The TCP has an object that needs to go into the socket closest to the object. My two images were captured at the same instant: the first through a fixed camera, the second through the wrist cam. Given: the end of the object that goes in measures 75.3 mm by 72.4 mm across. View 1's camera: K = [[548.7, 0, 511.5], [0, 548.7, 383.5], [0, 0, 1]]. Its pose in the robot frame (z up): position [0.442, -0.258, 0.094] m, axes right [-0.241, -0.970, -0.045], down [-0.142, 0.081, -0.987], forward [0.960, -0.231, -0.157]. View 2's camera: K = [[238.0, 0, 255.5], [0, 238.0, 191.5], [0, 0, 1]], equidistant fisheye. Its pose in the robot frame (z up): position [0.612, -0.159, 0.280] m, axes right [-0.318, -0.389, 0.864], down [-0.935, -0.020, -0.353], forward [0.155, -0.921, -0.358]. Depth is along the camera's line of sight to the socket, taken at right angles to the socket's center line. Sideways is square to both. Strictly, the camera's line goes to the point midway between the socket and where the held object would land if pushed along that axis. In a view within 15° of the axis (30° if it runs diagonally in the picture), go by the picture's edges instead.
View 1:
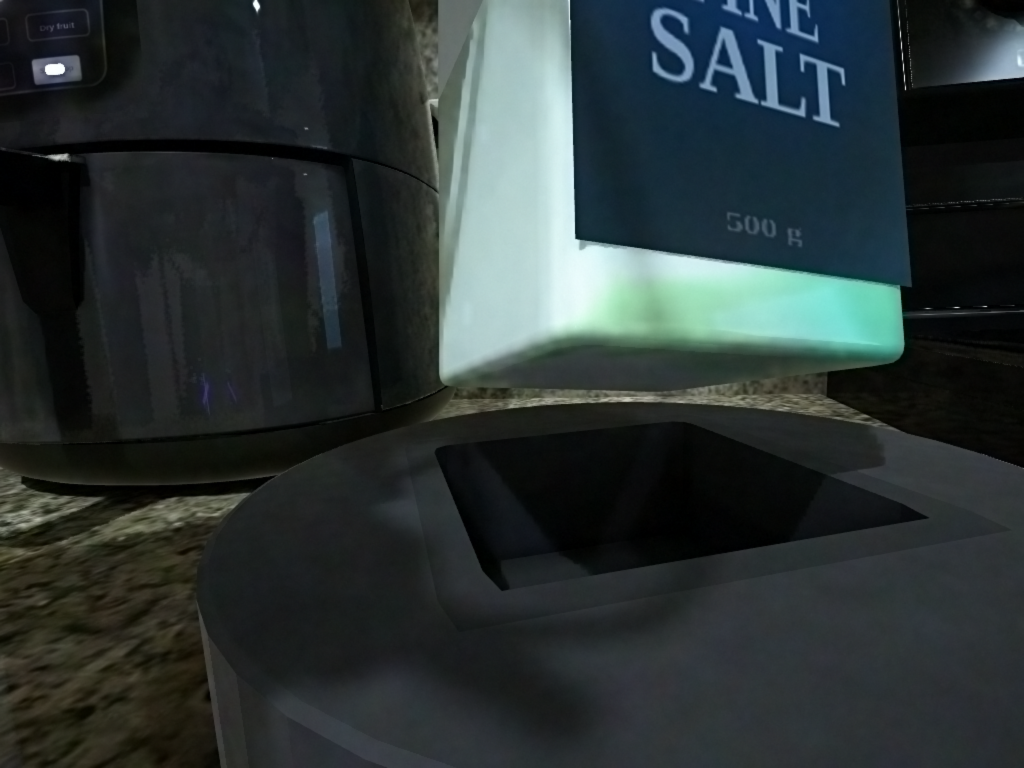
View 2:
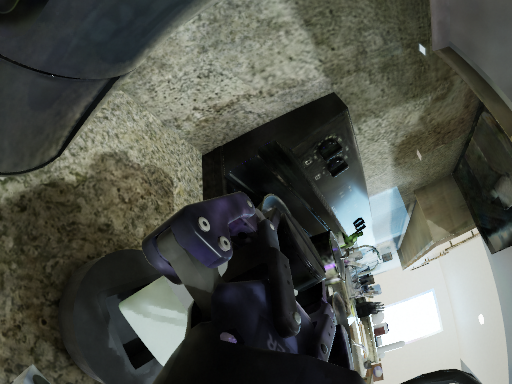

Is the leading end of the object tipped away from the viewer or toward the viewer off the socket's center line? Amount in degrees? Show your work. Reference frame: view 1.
If it were straight, the object would be seen about 81° from end-on
It's seen about 96° from end-on
Its tail end leans 96 - 81 = 15° away from the viewer, so its leading end points toward the viewer
Answer: Toward, 15°
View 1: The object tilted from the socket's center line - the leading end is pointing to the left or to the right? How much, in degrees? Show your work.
Leading end at (634, 376)
50 mm back along its center line: (627, 160)
If it were straight, that would be at (632, 138)
The difference has a component of 3.9 px to the left
At about 4.7 px/mm, that's 3.9 / 4.7 = 0.8 mm
Its tail end leans asin(0.8 / 50) = 1° that way, so its leading end points to the right
Answer: Right, 1°
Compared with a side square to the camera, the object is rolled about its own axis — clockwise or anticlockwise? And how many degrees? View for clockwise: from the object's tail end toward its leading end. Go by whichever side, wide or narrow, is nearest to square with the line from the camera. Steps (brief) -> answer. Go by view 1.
Across its leading end, its midline runs from (481, 371) to (757, 381)
Square to the camera, that would run from (479, 381) to (811, 371)
So it's rolled about 34° anticlockwise
Answer: Anticlockwise, 34°
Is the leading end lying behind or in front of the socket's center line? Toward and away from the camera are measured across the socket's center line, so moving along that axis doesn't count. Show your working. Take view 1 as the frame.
View 1: leading end at (634, 376), socket at (623, 473)
View 2: leading end at (159, 320), socket at (145, 323)
Let g be the gap along the axis, d the offset away from view 1's camera, and s the offset to the right in view 1
s ≈ 2.6 mm
In view 1 it looks 21.2 mm out along the axis: 0.95 g + 0.32 d = 21.2
In view 2 it looks -2.5 mm across the axis (down is positive): -1.0 d + 0.06 s = -2.5
Solving: g = 21.4 mm, d = 2.7 mm
Answer: Behind
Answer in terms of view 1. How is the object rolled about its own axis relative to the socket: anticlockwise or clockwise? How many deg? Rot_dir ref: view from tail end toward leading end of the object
Anticlockwise, 8°
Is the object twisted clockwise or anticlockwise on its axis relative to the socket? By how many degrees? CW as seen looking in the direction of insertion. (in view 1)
Anticlockwise, 8°
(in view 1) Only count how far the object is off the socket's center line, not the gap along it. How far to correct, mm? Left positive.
2.6 mm
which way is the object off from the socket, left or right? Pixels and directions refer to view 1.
right
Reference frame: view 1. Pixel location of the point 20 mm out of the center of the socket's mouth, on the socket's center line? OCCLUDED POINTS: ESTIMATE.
(622, 385)
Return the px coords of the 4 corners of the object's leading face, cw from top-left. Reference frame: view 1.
(435, 387), (568, 340), (915, 362), (663, 392)
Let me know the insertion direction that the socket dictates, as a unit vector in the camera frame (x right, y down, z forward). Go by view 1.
[0.05, 0.99, 0.16]
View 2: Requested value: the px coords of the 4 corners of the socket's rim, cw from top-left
(103, 298), (157, 279), (181, 340), (134, 370)
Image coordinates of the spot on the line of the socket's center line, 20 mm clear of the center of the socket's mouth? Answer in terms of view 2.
(157, 323)
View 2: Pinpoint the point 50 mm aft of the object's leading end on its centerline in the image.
(191, 306)
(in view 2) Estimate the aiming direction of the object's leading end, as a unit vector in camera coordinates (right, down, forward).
[-0.80, 0.56, 0.22]
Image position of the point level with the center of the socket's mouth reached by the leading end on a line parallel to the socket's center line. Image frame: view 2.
(147, 320)
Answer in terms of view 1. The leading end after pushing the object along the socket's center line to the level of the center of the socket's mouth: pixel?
(635, 469)
